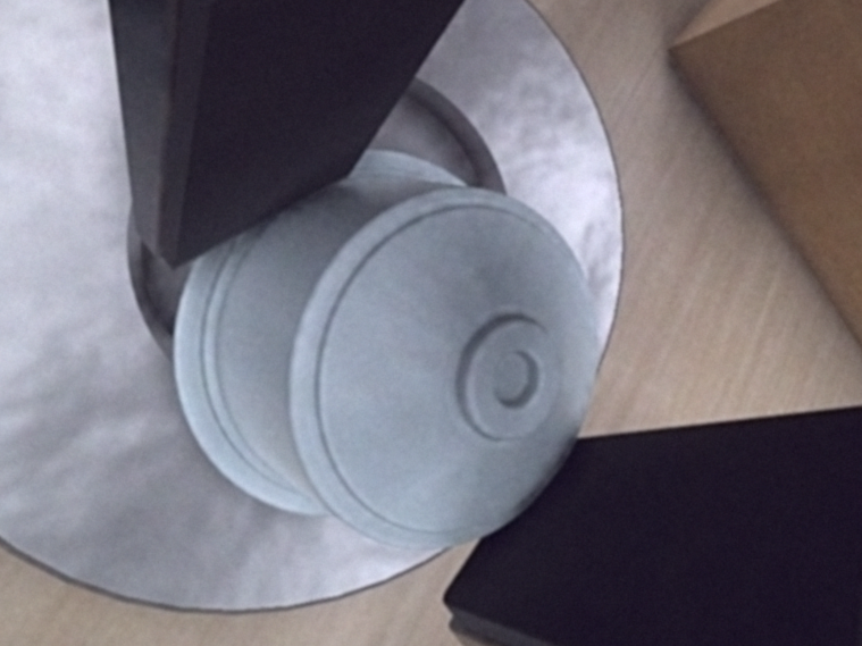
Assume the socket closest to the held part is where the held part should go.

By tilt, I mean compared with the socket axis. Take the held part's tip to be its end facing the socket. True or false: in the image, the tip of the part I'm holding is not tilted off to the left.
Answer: False
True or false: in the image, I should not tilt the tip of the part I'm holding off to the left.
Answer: True
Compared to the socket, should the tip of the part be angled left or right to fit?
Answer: Right.
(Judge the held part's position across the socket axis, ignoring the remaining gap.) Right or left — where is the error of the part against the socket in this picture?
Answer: Right
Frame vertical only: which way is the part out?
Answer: Toward the bottom
